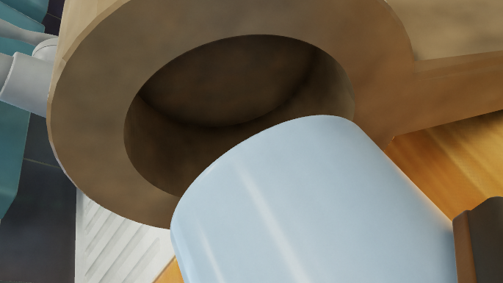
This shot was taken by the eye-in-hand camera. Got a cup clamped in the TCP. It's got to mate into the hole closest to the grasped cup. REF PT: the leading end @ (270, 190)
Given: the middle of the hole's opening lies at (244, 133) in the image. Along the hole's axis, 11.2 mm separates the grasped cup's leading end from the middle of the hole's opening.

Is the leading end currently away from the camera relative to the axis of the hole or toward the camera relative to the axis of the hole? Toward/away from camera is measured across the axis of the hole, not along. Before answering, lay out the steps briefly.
Leading end at (270, 190), hole at (244, 133)
Gap along the axis ≈ 11.2 mm
Pushed straight in, it lands at (257, 144)
Its miss has a component of 14.0 px away from the camera
Scale that way ≈ 3.49 px/mm
Offset = 14.0 / 3.49 = 4.0 mm
So: Away

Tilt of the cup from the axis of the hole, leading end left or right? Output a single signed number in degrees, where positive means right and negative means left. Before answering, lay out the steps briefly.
Leading end at (270, 190)
10 mm back along its center line: (298, 236)
If it were straight, that would be at (284, 239)
The difference has a component of 14.7 px right
At about 6.11 px/mm, that's 14.7 / 6.11 = 2.4 mm
Its tail end leans asin(2.4 / 10) = 14° that way, so its leading end points left
So: -14

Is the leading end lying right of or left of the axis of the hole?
Right

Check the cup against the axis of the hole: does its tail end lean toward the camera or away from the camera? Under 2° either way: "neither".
Away
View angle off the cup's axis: 63°
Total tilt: 16°
